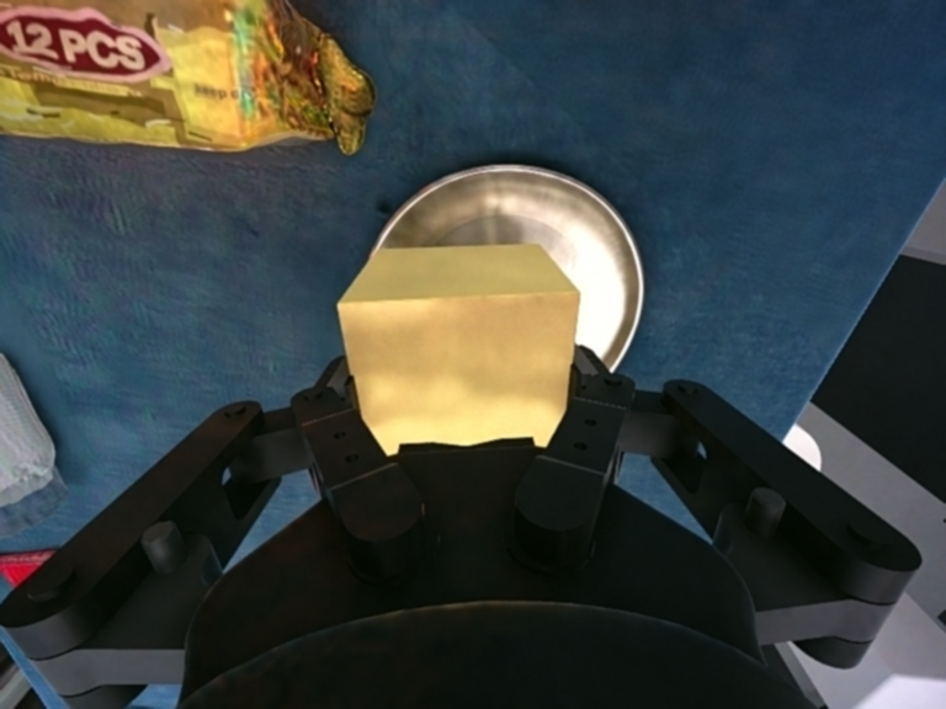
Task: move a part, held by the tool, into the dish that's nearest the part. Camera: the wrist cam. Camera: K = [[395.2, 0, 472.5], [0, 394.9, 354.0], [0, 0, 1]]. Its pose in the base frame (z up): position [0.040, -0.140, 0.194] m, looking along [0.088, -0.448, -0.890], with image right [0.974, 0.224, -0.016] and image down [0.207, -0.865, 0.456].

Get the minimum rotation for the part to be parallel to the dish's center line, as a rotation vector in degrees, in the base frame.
[1, -4, 0]

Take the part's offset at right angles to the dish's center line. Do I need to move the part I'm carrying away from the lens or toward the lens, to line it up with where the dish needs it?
I need to move it away from the lens.

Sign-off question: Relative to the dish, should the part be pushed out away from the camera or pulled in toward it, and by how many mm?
Out away from the camera, 1.3 mm

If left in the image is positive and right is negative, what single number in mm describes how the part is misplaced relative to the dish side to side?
+19.3 mm

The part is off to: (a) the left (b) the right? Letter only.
a

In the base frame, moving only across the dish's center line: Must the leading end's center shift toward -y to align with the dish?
no

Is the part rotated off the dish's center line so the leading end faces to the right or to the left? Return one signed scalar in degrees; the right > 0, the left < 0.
-4

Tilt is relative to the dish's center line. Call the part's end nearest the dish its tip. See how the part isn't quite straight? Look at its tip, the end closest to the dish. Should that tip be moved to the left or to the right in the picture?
Right

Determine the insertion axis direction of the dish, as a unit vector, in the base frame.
[0.00, 0.00, -1.00]

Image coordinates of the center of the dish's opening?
(501, 319)

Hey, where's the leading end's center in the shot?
(461, 319)

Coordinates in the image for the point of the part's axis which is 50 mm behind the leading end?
(464, 372)

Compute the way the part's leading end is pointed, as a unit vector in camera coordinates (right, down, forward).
[-0.05, -0.46, 0.89]

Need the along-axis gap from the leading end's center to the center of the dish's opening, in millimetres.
3.2 mm

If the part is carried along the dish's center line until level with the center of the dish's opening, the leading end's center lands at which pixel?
(462, 317)
